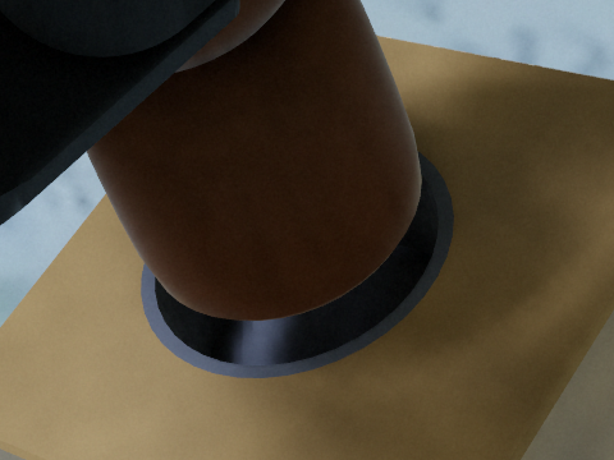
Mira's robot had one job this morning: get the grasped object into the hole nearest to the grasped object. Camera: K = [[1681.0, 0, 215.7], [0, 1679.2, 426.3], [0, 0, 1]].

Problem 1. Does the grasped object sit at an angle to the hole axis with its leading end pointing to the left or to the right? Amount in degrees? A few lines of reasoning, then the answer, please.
Leading end at [287, 220]
20 mm back along its center line: [226, 87]
If it were straight, that would be at [227, 87]
The difference has a component of 0.9 px to the left
At about 10.01 px/mm, that's 0.9 / 10.01 = 0.1 mm
Its back end leans asin(0.1 / 20) = 0° that way
Answer: 0°
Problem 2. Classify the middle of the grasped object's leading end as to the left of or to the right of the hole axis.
Right
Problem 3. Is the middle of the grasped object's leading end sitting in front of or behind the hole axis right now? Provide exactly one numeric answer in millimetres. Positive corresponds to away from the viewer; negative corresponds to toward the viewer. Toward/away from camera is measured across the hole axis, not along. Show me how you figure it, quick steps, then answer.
Leading end at [287, 220], hole at [293, 247]
Gap along the axis ≈ 5.7 mm
Pushed straight in, it lands at [302, 254]
Its miss has a component of 10.3 px toward the viewer
Scale that way ≈ 6.23 px/mm
Offset = 10.3 / 6.23 = 1.7 mm
Answer: -1.7
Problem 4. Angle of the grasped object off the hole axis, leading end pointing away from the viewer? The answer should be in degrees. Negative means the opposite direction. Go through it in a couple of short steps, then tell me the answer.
If it were straight, the grasped object would be seen about 47° from end-on
It's seen about 47° from end-on
Its back end leans 47 - 47 = 0°
Answer: 0
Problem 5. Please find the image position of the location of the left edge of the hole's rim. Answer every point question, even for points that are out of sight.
[158, 309]
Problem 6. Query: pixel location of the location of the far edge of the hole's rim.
[253, 158]
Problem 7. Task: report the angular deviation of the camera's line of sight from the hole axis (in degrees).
46
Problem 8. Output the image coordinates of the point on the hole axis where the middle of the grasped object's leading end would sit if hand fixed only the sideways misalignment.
[277, 213]
